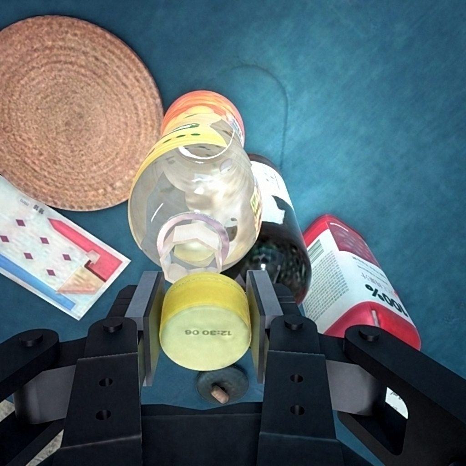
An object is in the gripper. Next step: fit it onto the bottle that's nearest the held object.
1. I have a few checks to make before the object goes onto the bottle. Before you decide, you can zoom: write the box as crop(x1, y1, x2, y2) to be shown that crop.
crop(80, 180, 270, 370)
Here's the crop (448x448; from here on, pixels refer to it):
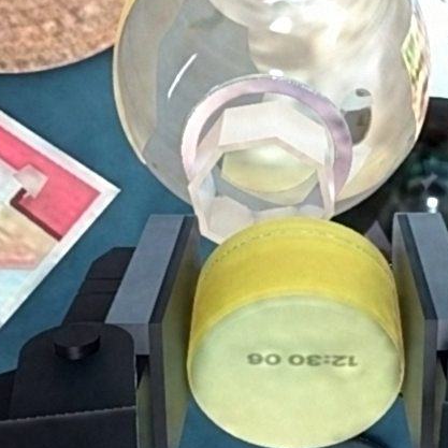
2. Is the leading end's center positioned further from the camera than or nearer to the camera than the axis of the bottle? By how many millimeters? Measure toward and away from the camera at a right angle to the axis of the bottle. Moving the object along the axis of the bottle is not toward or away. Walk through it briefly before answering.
Leading end at (296, 296), bottle at (261, 200)
Gap along the axis ≈ 22.5 mm
Pushed straight on, it lands at (299, 214)
Its miss has a component of 11.9 px further from the camera
Scale that way ≈ 4.94 px/mm
Offset = 11.9 / 4.94 = 2.4 mm
Answer: 2.4 mm further
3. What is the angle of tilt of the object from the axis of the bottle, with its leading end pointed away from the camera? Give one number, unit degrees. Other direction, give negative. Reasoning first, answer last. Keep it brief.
Leading end at (296, 296)
10 mm back along its center line: (296, 341)
If it were straight, that would be at (295, 339)
The difference has a component of 2.4 px further from the camera
At about 5.45 px/mm, that's 2.4 / 5.45 = 0.4 mm
Its rear end leans asin(0.4 / 10) = 2° that way, so its leading end points nearer to the camera
Answer: -2
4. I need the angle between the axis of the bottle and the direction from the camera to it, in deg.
33
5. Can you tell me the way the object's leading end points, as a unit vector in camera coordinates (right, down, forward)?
[-0.05, -0.51, 0.86]
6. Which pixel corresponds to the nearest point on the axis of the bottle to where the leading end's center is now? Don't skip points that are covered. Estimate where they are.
(254, 281)
